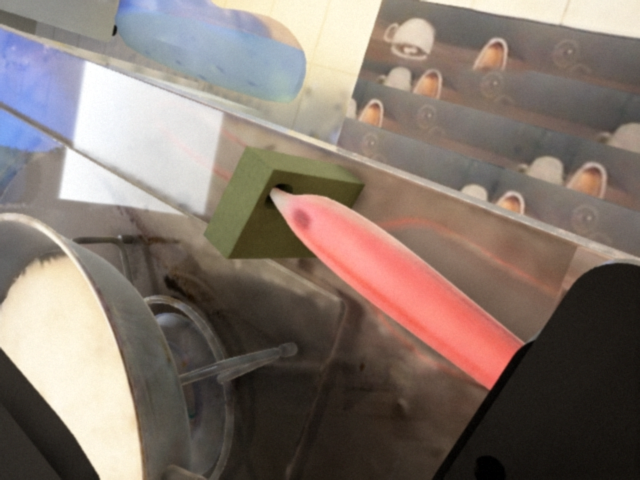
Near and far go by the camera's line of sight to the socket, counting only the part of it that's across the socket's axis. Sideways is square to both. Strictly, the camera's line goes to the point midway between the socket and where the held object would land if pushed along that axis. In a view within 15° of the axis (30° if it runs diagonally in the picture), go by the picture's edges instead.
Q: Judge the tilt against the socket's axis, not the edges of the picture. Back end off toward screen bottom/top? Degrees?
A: Toward screen top, 4°

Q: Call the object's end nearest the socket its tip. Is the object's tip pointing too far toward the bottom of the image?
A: Yes

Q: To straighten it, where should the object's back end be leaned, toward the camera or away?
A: It should be leaned away from the camera.

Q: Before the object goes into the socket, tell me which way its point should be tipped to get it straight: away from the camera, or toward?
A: Toward

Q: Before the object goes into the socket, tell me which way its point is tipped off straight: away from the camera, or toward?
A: Away

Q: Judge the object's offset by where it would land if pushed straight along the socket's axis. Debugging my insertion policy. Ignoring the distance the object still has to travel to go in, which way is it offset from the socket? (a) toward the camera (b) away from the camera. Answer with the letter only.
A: a

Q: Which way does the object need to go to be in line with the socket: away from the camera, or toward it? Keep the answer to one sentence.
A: It needs to go away from the camera.
